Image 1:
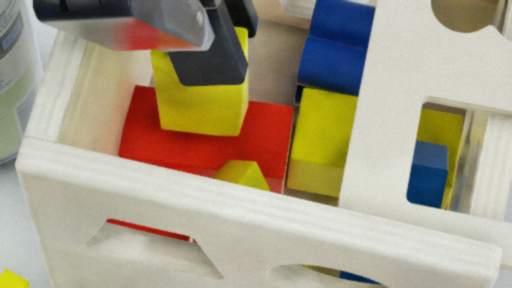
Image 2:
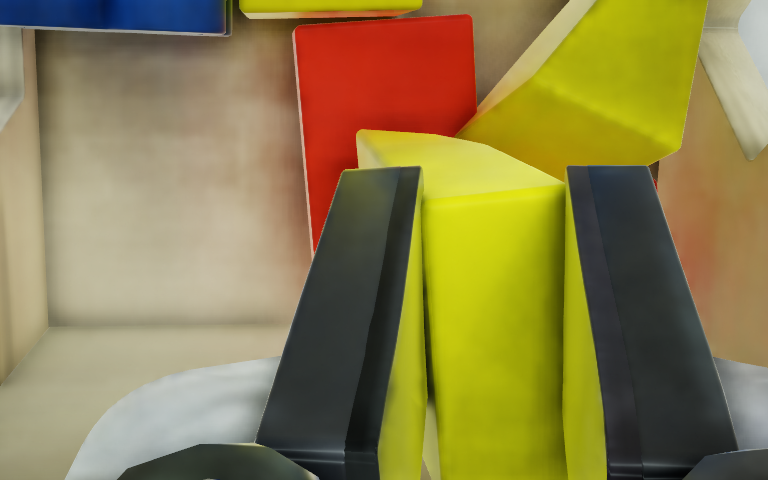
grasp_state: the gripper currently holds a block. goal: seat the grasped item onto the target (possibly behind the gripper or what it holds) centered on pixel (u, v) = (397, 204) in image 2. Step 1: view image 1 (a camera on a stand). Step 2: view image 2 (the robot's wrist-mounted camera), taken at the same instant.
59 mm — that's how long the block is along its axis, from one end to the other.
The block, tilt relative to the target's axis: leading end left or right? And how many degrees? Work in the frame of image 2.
left, 0.9 degrees

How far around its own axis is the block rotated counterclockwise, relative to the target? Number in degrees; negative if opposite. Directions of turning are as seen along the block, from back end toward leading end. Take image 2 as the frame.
+1.0

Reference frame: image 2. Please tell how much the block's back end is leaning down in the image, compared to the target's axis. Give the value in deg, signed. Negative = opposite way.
+0.6

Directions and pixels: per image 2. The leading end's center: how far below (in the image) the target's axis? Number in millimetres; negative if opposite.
+1

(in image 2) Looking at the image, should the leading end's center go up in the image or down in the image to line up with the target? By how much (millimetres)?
up, 1 mm
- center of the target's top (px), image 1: (206, 130)
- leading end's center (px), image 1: (204, 116)
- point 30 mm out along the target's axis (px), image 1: (206, 94)
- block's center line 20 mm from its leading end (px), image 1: (203, 93)
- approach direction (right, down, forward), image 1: [-0.02, 0.40, 0.92]
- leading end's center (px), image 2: (408, 221)
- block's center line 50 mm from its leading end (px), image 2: (486, 319)
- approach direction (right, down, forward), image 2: [-0.11, -0.20, 0.97]
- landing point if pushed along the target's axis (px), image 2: (398, 208)
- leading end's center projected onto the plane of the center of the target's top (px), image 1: (204, 130)
